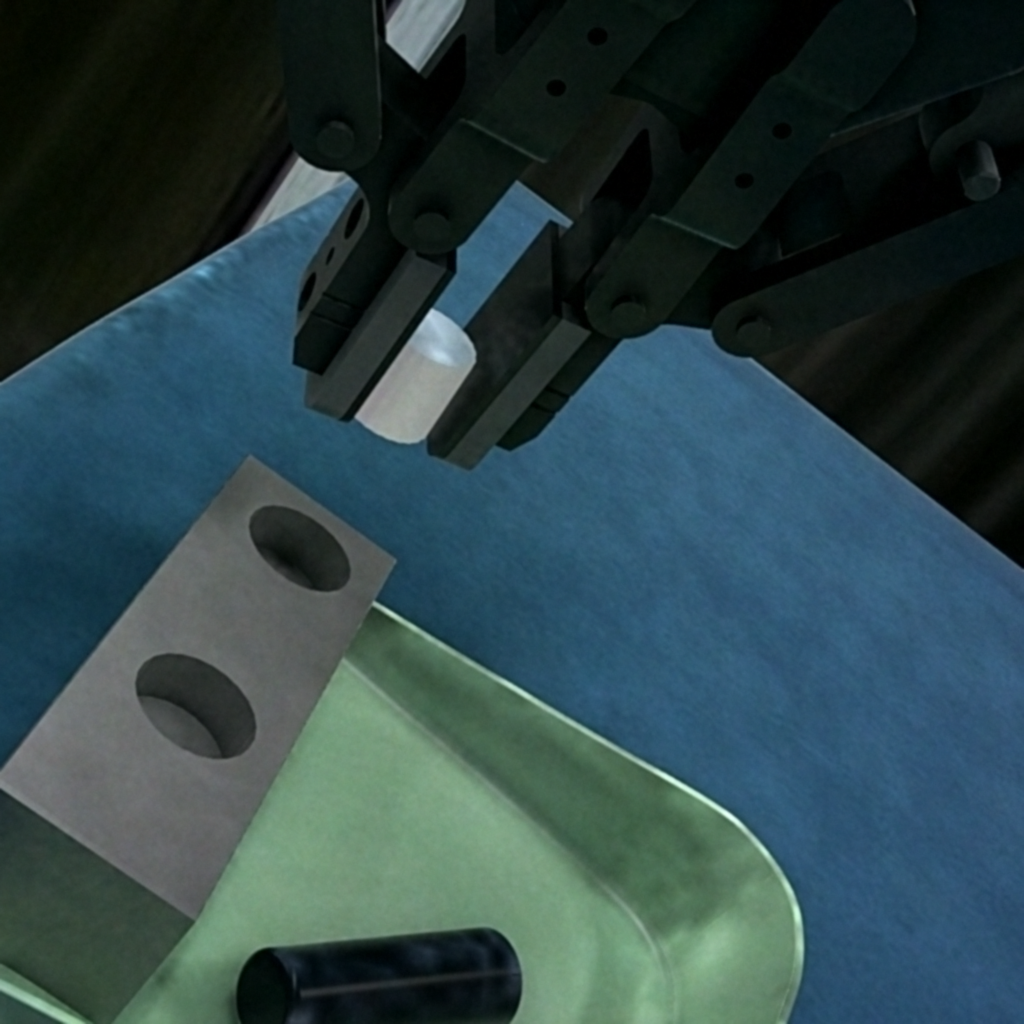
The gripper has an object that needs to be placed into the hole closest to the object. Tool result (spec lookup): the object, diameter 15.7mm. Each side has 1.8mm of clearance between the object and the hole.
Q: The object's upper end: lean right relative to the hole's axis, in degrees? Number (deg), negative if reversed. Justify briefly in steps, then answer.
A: Bottom at (383, 410)
10 mm back along its center line: (414, 363)
If it were straight, that would be at (417, 365)
The difference has a component of 3.5 px left
At about 6.4 px/mm, that's 3.5 / 6.4 = 0.5 mm
Its upper end leans asin(0.5 / 10) = 3° that way, so its bottom points right
Answer: -3

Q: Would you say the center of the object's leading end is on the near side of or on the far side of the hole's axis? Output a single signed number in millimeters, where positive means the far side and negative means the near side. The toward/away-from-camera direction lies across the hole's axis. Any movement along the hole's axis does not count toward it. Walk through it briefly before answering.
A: Bottom at (383, 410), hole at (300, 548)
Gap along the axis ≈ 29.1 mm
Pushed straight in, it lands at (291, 533)
Its miss has a component of 6.6 px to the far side
Scale that way ≈ 3.29 px/mm
Offset = 6.6 / 3.29 = 2.0 mm
Answer: 2.0

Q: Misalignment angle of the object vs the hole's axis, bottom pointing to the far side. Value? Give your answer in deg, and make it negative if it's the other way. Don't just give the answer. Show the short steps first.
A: Bottom at (383, 410)
10 mm back along its center line: (414, 363)
If it were straight, that would be at (417, 365)
The difference has a component of 0.7 px to the near side
At about 2.86 px/mm, that's 0.7 / 2.86 = 0.2 mm
Its upper end leans asin(0.2 / 10) = 1° that way, so its bottom points to the far side
Answer: 1

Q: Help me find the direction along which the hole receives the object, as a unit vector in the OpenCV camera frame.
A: [-0.56, 0.68, 0.47]

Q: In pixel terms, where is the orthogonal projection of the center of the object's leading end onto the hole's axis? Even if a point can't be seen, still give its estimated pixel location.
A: (393, 424)

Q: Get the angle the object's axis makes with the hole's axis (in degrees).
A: 3 deg
